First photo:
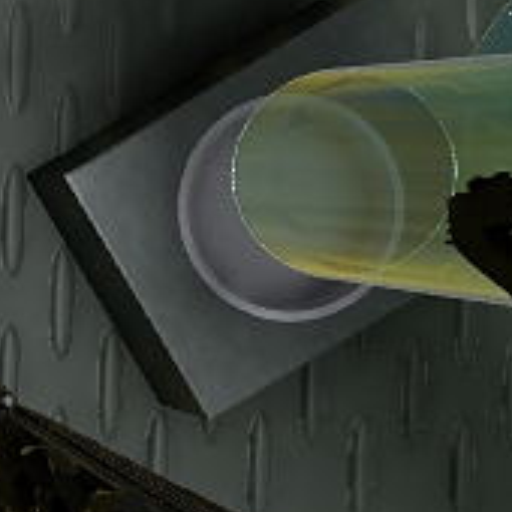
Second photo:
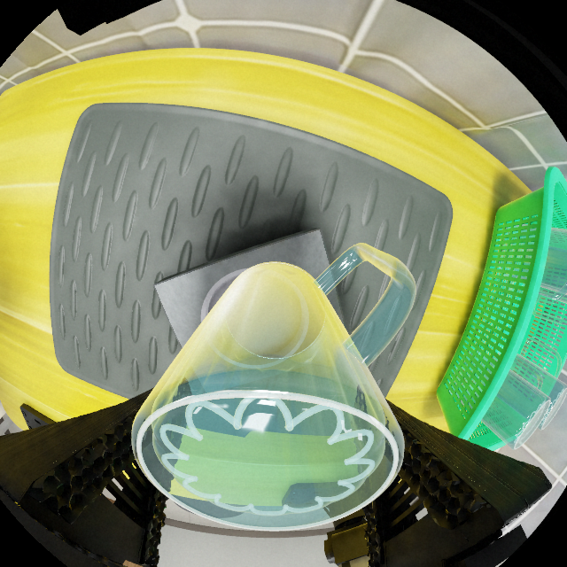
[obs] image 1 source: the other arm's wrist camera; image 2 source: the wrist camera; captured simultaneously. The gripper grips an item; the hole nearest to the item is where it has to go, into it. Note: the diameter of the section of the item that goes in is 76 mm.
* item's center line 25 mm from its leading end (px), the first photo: [400, 175]
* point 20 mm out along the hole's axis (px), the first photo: [339, 209]
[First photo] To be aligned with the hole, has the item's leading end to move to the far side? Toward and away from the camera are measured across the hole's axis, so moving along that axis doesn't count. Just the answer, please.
no
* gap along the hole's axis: 7 mm
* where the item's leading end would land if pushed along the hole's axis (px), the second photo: [274, 310]
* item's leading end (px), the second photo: [275, 313]
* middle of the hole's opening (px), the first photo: [291, 207]
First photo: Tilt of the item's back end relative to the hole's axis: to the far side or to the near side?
near side
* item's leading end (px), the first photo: [342, 173]
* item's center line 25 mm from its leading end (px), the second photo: [274, 327]
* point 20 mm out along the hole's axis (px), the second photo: [255, 333]
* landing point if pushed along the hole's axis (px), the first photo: [324, 173]
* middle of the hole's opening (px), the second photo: [254, 322]
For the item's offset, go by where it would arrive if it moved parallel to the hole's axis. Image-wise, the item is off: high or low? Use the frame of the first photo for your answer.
High
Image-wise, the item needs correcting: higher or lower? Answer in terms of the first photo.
Lower
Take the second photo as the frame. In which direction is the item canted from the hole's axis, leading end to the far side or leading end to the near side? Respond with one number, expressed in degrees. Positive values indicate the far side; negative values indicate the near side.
1
